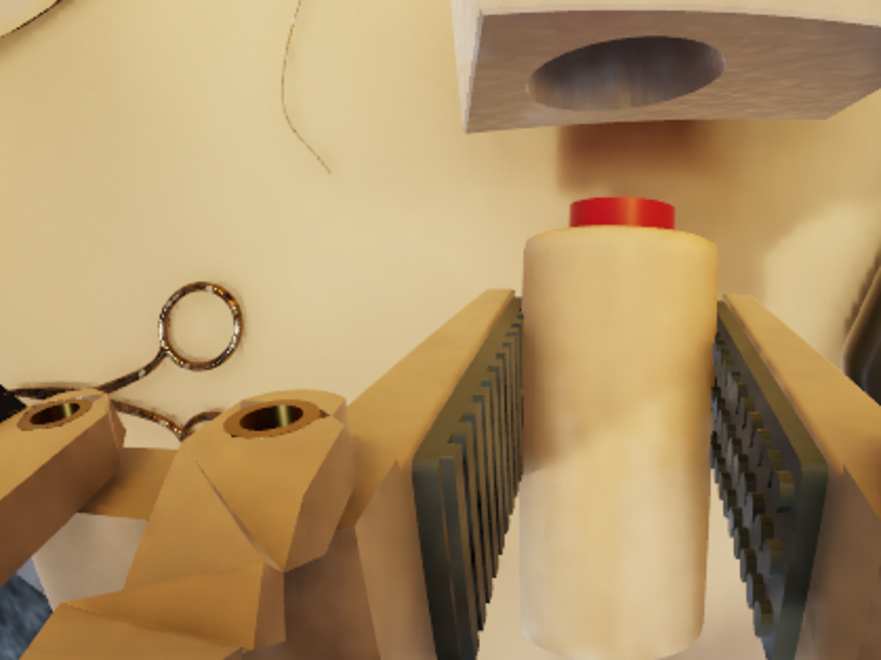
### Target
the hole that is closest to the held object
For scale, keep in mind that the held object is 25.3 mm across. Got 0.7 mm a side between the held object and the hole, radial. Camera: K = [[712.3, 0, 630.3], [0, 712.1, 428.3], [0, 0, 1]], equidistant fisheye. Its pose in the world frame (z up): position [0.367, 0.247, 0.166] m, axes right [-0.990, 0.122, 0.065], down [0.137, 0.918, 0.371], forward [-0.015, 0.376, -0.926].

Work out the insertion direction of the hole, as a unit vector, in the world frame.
[0.00, -0.97, -0.26]
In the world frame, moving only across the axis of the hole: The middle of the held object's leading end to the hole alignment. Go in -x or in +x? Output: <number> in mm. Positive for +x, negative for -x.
-2.9
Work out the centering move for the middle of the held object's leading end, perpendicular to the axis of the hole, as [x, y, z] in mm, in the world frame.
[-2.9, -0.4, 1.6]
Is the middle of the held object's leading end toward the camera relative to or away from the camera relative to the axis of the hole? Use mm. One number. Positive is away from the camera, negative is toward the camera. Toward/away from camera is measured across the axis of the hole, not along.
1.5
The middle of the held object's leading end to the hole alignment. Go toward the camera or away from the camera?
toward
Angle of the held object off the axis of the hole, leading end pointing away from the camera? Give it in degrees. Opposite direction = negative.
1.5
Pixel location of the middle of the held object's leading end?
[622, 208]
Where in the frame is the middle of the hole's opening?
[626, 77]
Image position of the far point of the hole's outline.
[629, 108]
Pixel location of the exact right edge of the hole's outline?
[725, 66]
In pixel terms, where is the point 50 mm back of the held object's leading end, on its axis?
[612, 581]
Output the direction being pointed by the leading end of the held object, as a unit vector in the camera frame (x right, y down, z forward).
[0.03, -0.99, -0.10]
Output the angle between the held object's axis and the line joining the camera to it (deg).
78.2°
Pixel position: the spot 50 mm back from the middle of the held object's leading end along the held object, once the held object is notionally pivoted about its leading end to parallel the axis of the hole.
[671, 576]
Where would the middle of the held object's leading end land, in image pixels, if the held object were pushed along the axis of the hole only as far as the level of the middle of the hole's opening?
[604, 84]
